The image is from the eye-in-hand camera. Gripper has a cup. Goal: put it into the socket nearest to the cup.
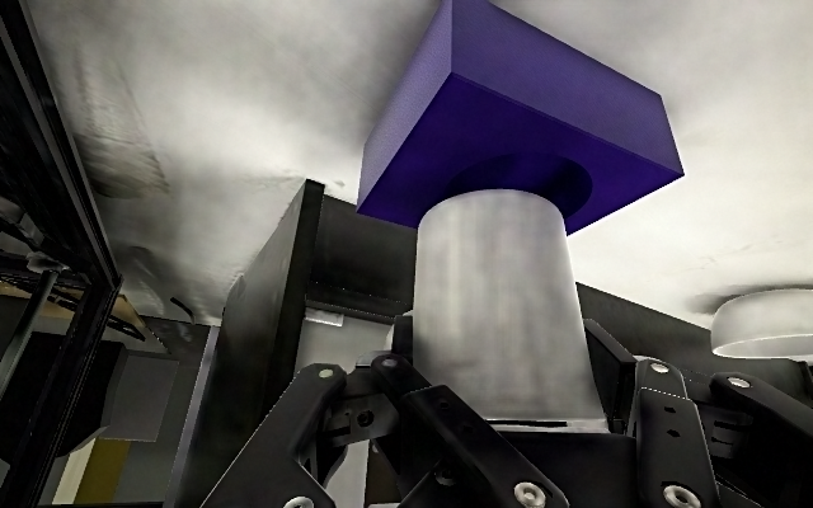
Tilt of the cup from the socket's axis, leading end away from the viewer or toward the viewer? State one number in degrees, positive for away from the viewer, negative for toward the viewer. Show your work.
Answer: Leading end at (487, 222)
50 mm back along its center line: (494, 331)
If it were straight, that would be at (491, 330)
The difference has a component of 1.2 px away from the viewer
At about 0.6 px/mm, that's 1.2 / 0.6 = 2.0 mm
Its tail end leans asin(2.0 / 50) = 2° that way, so its leading end points toward the viewer
Final answer: -2
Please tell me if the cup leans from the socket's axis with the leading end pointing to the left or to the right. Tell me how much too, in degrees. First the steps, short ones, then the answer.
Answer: Leading end at (487, 222)
50 mm back along its center line: (494, 331)
If it were straight, that would be at (491, 330)
The difference has a component of 2.3 px to the right
At about 2.54 px/mm, that's 2.3 / 2.54 = 0.9 mm
Its tail end leans asin(0.9 / 50) = 1° that way, so its leading end points to the left
Final answer: left, 1 degree
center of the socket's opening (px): (513, 199)
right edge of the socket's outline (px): (591, 192)
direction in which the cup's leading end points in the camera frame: [0.03, -0.92, 0.38]
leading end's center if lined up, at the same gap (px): (515, 220)
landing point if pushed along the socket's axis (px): (486, 201)
